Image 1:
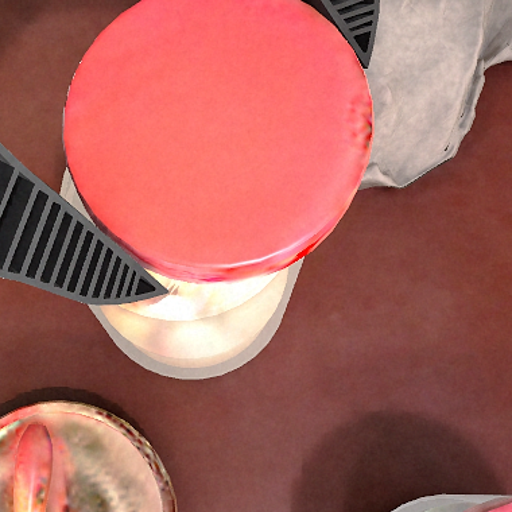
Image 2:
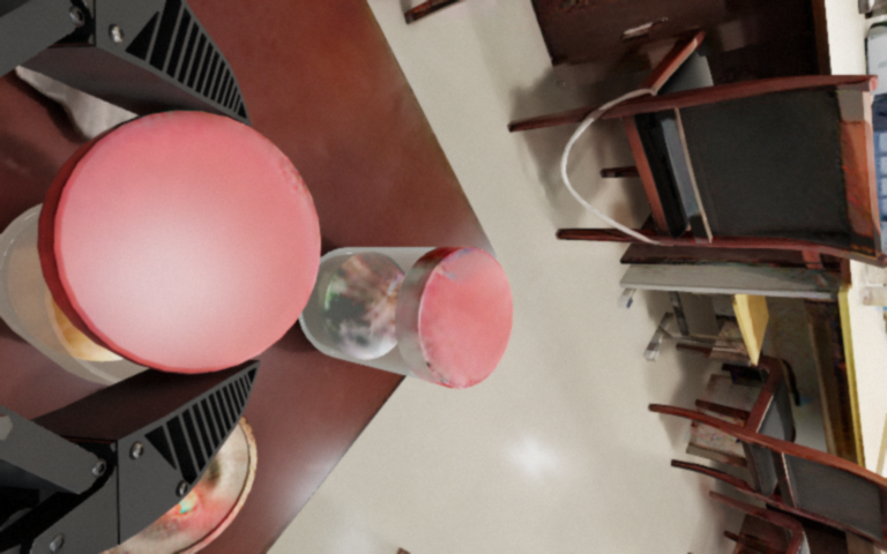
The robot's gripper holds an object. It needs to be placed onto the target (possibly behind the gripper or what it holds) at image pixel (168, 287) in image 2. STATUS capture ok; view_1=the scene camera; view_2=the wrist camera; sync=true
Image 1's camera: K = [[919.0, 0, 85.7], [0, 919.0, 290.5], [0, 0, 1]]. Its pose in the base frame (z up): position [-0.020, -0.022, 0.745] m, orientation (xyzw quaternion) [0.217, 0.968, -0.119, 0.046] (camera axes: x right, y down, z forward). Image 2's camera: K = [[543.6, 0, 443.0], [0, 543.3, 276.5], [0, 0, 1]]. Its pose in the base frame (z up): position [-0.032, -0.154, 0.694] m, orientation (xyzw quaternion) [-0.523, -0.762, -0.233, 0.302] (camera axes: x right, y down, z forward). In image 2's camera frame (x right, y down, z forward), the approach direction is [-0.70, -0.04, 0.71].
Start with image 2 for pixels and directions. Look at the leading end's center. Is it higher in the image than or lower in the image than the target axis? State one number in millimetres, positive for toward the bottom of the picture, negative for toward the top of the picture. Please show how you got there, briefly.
Leading end at (188, 243), target at (168, 287)
Gap along the axis ≈ 16.0 mm
Pushed straight on, it lands at (169, 243)
Its miss has a component of 43.6 px toward the top of the picture
Scale that way ≈ 3.17 px/mm
Offset = 43.6 / 3.17 = 13.8 mm
So: -13.8
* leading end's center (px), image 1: (214, 142)
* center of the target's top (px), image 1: (178, 201)
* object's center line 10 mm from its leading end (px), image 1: (214, 128)
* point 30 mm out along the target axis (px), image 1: (172, 162)
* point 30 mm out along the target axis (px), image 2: (206, 292)
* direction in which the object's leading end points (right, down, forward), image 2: [-0.72, -0.05, 0.69]
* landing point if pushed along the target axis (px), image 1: (214, 164)
